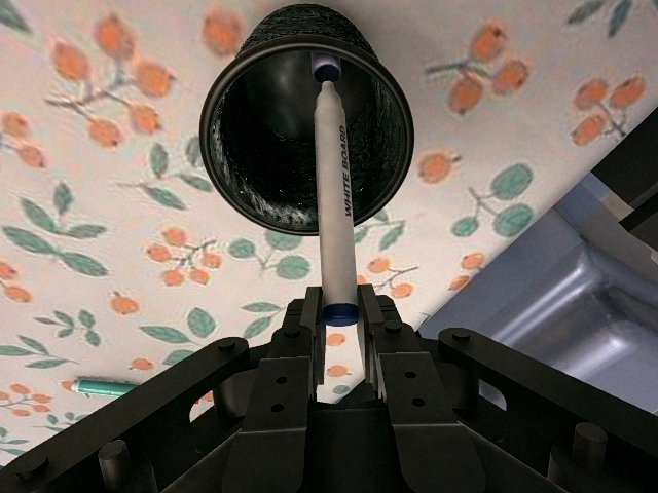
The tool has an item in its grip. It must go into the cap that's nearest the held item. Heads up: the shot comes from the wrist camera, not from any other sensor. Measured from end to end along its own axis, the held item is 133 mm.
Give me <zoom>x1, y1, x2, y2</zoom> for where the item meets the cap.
<zoom>280, 10, 390, 120</zoom>
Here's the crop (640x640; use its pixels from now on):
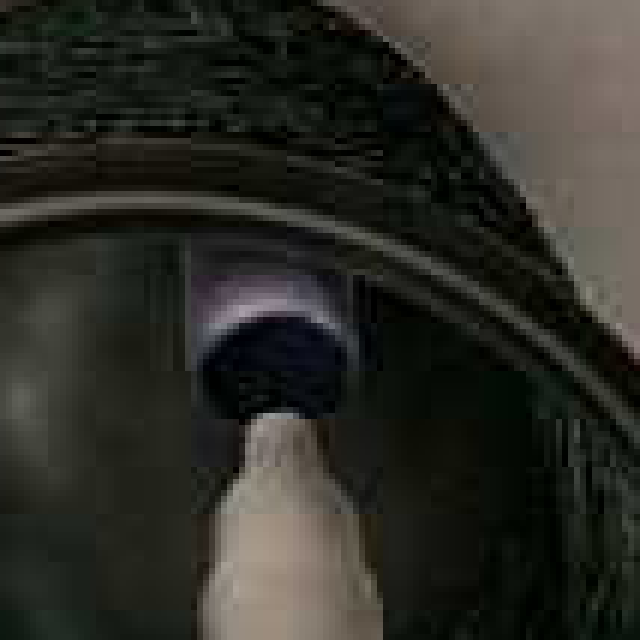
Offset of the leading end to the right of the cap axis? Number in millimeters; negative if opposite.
0
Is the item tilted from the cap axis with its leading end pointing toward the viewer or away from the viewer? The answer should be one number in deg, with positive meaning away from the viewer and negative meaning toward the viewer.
9
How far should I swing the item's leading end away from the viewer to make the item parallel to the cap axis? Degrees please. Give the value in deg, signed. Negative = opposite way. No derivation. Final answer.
-9
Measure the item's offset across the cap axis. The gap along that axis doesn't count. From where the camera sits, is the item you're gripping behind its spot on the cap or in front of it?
In front
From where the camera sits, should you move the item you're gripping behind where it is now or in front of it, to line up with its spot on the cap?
Behind
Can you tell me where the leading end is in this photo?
(277, 393)
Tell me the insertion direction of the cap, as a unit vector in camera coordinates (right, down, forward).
[-0.06, -0.95, 0.30]
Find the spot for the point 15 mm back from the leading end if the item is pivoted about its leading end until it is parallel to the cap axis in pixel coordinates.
(287, 531)
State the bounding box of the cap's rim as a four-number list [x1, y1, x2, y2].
[202, 322, 347, 428]
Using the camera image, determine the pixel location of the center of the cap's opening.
(274, 377)
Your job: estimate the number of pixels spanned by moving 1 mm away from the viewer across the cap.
7.9
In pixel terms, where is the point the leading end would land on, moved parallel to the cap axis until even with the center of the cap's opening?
(275, 362)
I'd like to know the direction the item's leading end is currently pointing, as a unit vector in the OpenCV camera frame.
[-0.04, -0.90, 0.44]
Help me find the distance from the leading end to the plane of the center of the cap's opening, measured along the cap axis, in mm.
3 mm
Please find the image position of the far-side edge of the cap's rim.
(278, 429)
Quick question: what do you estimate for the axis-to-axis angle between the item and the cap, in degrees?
9°
